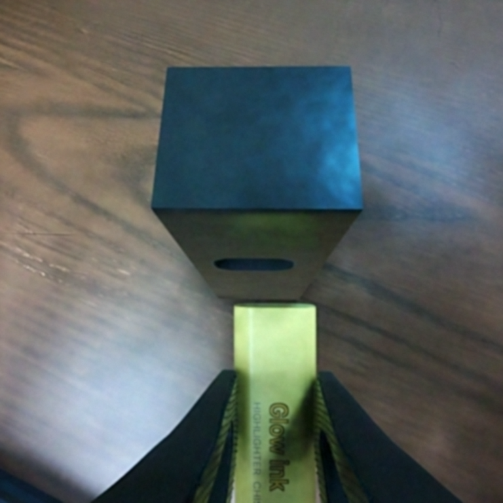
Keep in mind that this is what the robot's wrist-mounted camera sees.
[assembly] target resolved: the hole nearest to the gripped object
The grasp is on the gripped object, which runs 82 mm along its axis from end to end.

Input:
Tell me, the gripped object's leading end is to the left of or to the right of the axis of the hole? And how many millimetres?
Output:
Right, 6.6 mm
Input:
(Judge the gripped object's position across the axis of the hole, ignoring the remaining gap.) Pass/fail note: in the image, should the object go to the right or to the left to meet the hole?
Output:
To the left
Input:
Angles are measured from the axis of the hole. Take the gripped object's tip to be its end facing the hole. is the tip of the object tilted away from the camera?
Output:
no
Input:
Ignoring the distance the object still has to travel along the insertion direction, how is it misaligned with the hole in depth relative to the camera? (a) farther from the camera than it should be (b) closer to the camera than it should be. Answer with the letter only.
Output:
b
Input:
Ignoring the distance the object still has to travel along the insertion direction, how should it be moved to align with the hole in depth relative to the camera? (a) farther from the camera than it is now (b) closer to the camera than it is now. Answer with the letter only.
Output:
a
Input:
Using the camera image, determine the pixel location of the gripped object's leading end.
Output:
(274, 305)
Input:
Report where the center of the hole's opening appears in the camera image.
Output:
(253, 264)
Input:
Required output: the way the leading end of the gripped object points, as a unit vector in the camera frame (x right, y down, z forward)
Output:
[0.00, -1.00, 0.07]
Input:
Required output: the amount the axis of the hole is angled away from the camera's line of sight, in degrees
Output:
75°
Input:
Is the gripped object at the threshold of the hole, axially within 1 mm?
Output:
No
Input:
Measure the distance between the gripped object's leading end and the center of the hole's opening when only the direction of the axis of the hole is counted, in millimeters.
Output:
14.1 mm
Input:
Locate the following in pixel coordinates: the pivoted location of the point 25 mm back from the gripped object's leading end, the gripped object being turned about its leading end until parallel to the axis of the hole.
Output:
(274, 395)
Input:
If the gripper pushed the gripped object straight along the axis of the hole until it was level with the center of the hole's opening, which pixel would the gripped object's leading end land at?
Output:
(274, 259)
